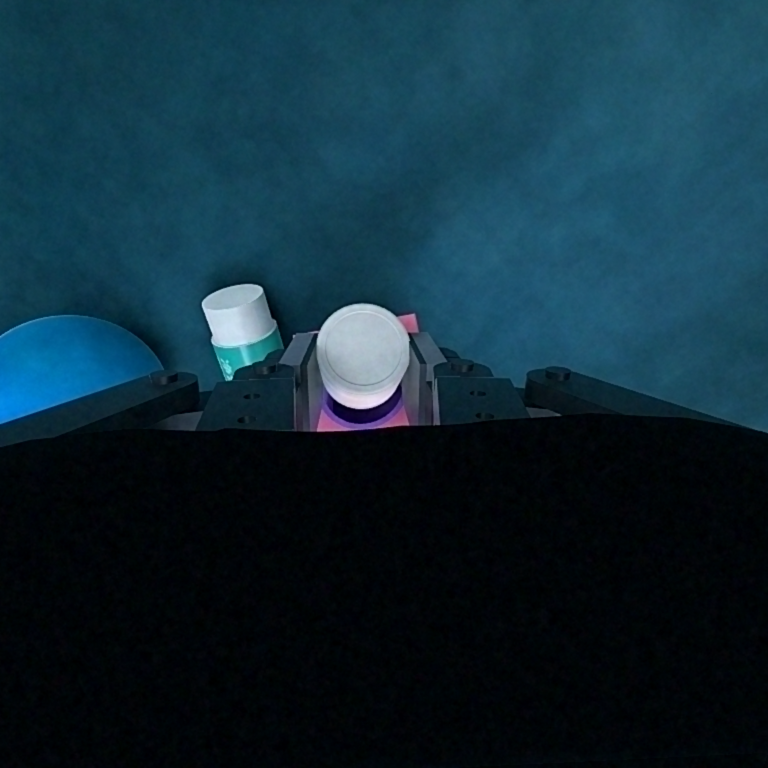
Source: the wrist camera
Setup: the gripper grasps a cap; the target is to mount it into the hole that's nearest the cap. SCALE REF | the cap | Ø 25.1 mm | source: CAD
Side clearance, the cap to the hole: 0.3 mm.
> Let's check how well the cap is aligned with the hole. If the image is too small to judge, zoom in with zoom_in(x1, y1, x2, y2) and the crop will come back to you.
zoom_in(270, 270, 470, 470)
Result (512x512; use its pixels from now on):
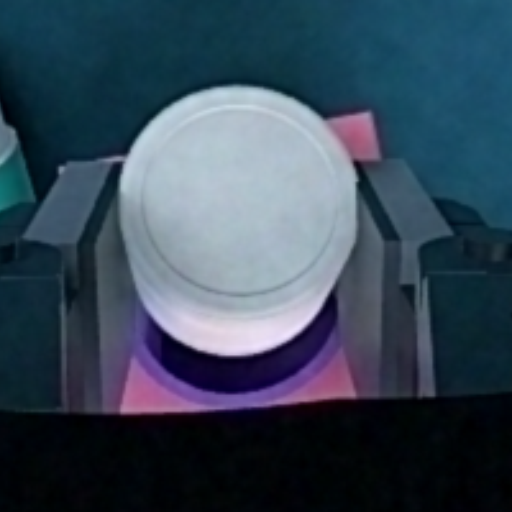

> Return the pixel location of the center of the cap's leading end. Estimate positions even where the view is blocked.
(233, 254)

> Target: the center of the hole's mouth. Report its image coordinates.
(237, 296)

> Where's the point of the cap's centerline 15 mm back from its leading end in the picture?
(237, 225)

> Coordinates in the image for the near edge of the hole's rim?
(268, 387)

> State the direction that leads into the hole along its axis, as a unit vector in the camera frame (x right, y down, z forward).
[0.11, 0.42, 0.90]

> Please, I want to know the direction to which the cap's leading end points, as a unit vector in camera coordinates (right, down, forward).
[-0.07, 0.19, 0.98]

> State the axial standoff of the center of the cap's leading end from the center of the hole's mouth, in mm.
4.1

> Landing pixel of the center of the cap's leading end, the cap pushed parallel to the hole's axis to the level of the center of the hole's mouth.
(238, 269)

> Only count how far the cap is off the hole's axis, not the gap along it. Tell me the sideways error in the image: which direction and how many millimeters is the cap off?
Right, 1.2 mm

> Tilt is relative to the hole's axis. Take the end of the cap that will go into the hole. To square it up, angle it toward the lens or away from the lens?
Toward the lens

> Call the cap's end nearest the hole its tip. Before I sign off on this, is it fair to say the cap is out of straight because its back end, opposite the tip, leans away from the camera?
No

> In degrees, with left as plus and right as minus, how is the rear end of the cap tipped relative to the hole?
-5°

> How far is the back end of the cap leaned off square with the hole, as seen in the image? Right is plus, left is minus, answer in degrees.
5°

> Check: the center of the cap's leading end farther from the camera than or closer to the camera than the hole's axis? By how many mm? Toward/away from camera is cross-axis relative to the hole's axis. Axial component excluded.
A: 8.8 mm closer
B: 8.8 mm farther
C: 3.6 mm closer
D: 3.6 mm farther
D

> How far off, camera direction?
3.6 mm too far from the camera.

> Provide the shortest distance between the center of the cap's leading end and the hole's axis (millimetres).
3.8
